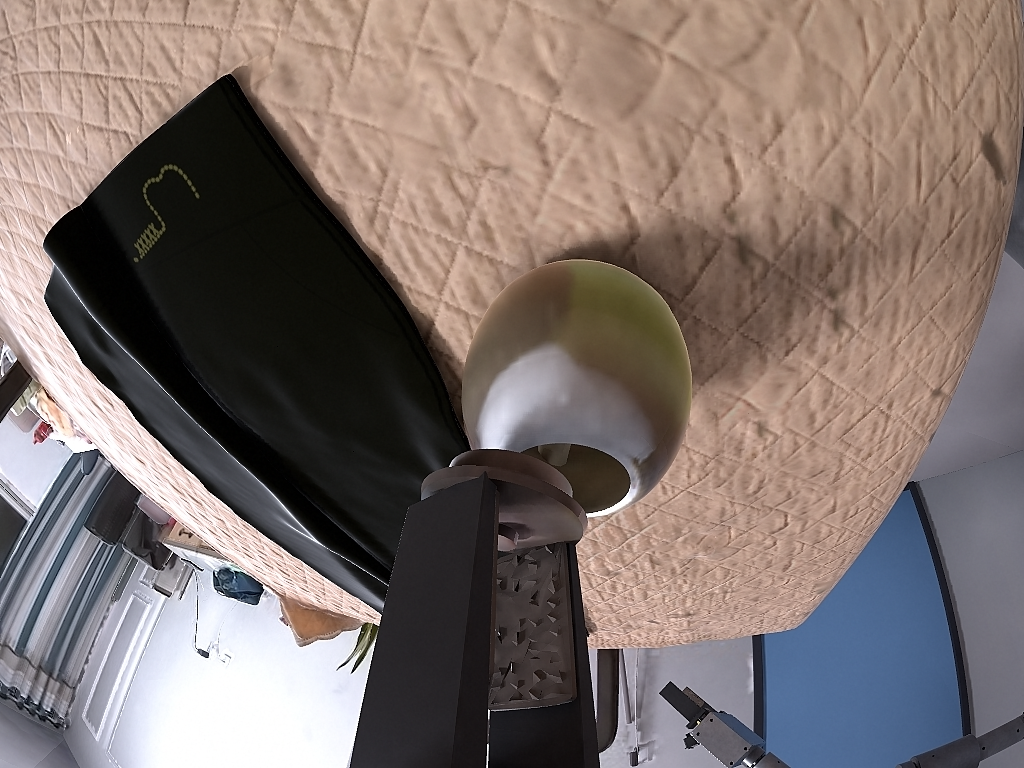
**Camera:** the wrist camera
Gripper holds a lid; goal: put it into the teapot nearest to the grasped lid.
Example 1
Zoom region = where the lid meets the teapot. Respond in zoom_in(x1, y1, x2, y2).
zoom_in(340, 210, 720, 590)
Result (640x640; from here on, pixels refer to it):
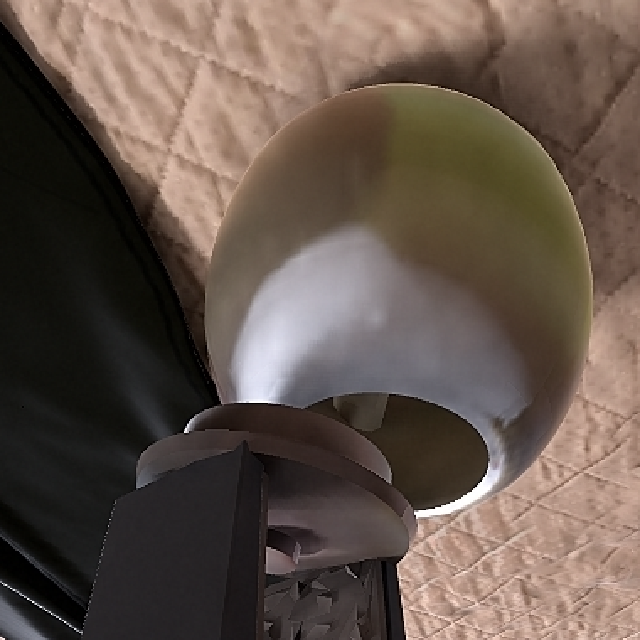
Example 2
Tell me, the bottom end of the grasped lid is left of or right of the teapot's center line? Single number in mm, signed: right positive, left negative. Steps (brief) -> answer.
Leading end at (285, 464), teapot at (383, 459)
Gap along the axis ≈ 11.5 mm
Pushed straight in, it lands at (297, 410)
Its miss has a component of 92.6 px left
Scale that way ≈ 5.54 px/mm
Offset = 92.6 / 5.54 = 16.7 mm
Answer: -16.7
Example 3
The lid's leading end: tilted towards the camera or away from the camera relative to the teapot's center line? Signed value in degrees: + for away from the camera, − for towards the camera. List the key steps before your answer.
If it were straight, the lid would be seen about 58° from end-on
It's seen about 61° from end-on
Its tail end leans 61 - 58 = 3° away from the camera, so its leading end points towards the camera
Answer: -3
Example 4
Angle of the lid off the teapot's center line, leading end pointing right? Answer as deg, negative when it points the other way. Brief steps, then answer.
Leading end at (285, 464)
10 mm back along its center line: (272, 517)
If it were straight, that would be at (274, 516)
The difference has a component of 2.6 px left
At about 6.31 px/mm, that's 2.6 / 6.31 = 0.4 mm
Its tail end leans asin(0.4 / 10) = 2° that way, so its leading end points right
Answer: 2
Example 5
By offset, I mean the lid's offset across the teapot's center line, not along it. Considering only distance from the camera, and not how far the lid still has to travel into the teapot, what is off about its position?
It is too close to the camera
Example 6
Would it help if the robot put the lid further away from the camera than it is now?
Yes
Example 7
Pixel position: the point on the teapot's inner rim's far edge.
(370, 511)
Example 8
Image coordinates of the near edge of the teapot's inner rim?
(398, 394)
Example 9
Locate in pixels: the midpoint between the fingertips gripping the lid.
(260, 538)
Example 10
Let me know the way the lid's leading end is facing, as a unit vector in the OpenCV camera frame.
[0.21, -0.71, 0.67]
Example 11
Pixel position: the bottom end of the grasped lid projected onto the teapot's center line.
(376, 512)
